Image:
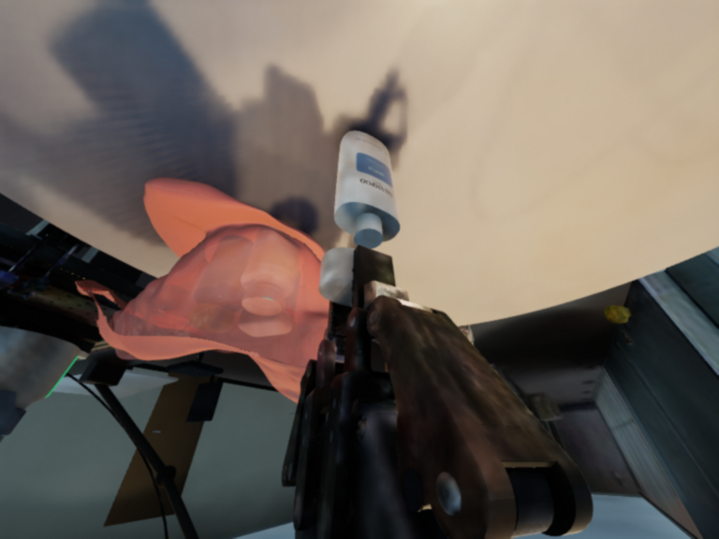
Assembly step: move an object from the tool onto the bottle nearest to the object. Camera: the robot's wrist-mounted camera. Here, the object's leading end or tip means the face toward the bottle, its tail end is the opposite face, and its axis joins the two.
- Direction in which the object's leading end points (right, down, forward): [-0.02, -0.79, 0.61]
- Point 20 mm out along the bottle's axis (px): (369, 264)
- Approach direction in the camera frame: [-0.01, -0.79, 0.61]
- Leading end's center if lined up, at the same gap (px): (369, 260)
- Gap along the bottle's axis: 17 mm
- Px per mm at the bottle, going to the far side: 1.1
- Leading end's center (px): (359, 266)
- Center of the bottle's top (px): (368, 239)
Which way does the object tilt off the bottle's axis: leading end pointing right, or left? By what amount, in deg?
0°
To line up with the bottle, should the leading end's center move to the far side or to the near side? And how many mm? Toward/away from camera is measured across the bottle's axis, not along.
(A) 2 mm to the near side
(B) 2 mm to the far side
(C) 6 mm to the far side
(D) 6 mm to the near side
D
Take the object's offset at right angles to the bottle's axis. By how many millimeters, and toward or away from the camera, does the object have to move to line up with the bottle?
6 mm toward the camera.
